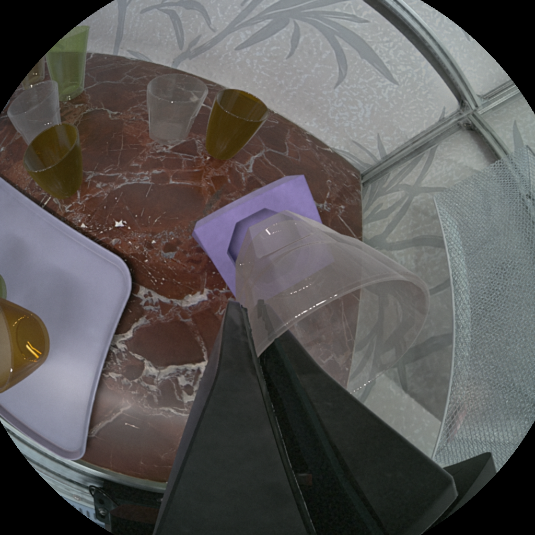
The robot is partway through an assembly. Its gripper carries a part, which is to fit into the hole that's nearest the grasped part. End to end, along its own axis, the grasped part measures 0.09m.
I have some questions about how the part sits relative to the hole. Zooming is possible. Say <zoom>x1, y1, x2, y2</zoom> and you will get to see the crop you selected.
<zoom>150, 120, 440, 410</zoom>
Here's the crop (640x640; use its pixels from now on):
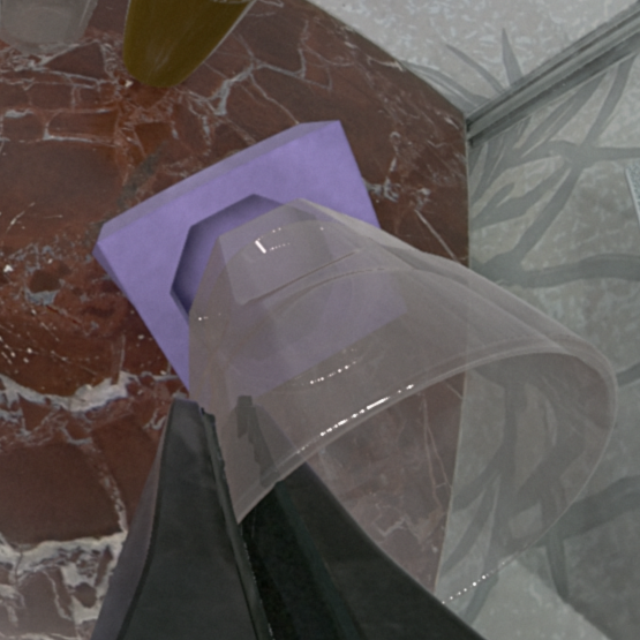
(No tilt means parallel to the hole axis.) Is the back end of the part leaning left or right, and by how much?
Left, 2°
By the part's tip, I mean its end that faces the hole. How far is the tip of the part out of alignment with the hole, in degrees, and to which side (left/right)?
2 degrees, right
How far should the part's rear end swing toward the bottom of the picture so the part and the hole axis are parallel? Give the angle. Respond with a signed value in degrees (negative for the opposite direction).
-9
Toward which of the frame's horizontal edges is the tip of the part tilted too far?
Toward the top edge
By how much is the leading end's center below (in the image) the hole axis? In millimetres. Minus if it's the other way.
-10.5
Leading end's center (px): [294, 299]
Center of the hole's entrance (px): [257, 281]
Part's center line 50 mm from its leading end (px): [356, 400]
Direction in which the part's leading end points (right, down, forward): [-0.23, -0.51, 0.83]
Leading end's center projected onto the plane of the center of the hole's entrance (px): [251, 258]
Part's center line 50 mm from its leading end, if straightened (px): [367, 370]
